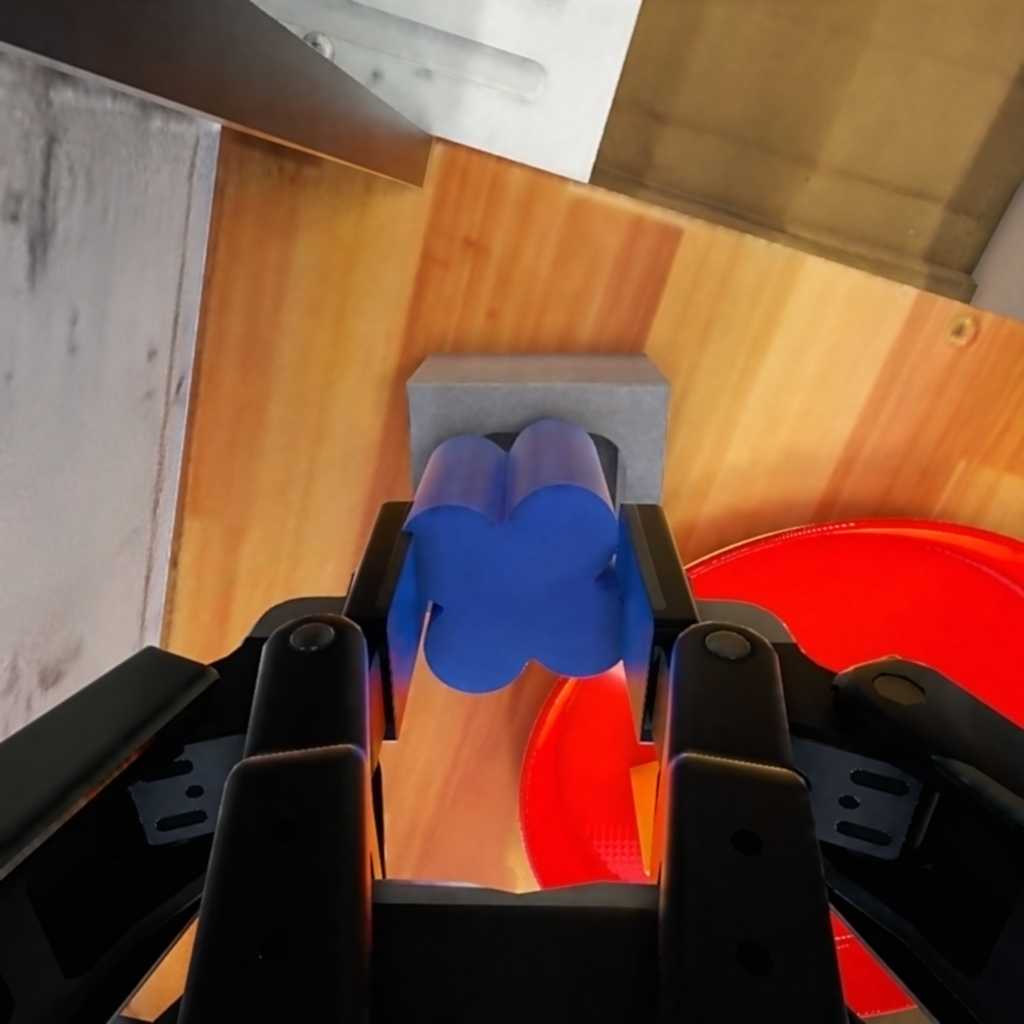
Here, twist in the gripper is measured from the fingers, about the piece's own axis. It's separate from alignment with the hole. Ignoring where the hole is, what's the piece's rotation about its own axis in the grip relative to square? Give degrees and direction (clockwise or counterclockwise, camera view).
11° counterclockwise
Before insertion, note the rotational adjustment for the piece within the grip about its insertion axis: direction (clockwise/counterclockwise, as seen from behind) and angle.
Clockwise, 11°
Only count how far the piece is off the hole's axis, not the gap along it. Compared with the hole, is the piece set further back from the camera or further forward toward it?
Further forward
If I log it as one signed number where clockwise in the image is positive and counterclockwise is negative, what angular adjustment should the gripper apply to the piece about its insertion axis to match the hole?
11°
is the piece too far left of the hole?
yes
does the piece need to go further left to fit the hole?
no
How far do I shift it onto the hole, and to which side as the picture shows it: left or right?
4.7 mm to the right
